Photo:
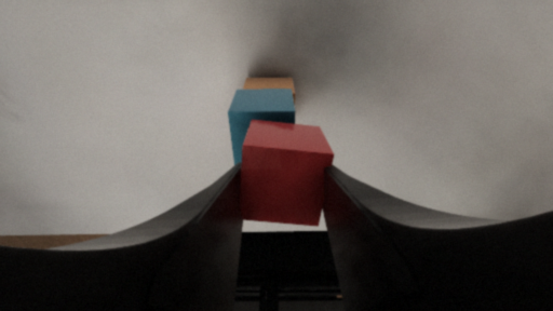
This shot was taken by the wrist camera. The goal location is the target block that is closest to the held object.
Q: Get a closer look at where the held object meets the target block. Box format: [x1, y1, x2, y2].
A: [180, 50, 380, 250]
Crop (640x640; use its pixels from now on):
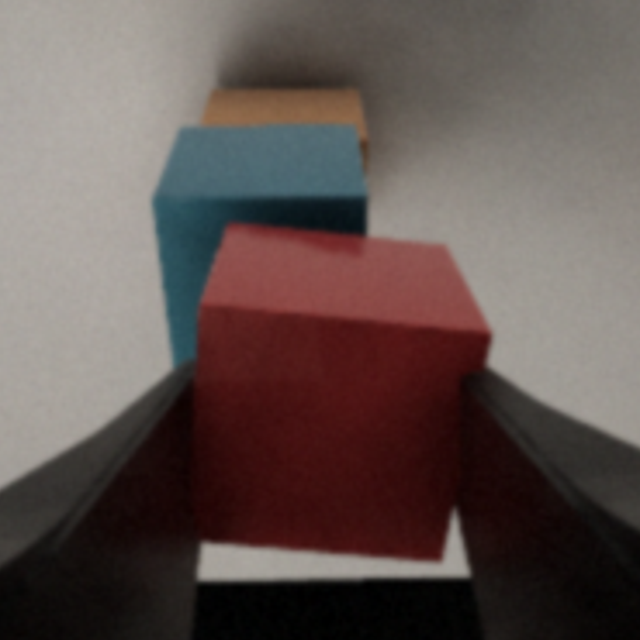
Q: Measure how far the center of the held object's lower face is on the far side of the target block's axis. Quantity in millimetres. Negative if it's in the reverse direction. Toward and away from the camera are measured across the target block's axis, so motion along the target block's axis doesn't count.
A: 4
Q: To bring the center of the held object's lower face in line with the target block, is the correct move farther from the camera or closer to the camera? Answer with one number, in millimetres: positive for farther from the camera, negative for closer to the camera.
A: -4
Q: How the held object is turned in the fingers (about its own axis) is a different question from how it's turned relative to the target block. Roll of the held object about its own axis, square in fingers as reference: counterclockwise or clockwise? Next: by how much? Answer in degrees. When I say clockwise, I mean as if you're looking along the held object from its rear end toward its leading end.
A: Clockwise, 10 degrees
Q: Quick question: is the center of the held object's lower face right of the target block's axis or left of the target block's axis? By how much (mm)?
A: Right, 12 mm
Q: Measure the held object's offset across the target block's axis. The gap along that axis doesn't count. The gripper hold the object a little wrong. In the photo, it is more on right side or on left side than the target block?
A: Right side
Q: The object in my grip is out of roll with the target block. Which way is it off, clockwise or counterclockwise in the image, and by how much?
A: Clockwise, by 6°.
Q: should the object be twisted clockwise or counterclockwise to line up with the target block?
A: counterclockwise
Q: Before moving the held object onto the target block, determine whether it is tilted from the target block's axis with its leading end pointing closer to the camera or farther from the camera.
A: Farther
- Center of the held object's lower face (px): (325, 332)
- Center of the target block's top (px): (264, 290)
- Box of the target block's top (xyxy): [149, 195, 369, 372]
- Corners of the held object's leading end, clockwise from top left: (227, 221), (447, 244), (411, 431), (214, 413)
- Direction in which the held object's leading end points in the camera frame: [0.00, -0.41, 0.91]
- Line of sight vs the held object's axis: 24 degrees
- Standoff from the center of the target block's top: 9 mm
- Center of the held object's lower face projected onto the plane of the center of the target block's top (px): (324, 307)
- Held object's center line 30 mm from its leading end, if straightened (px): (329, 437)
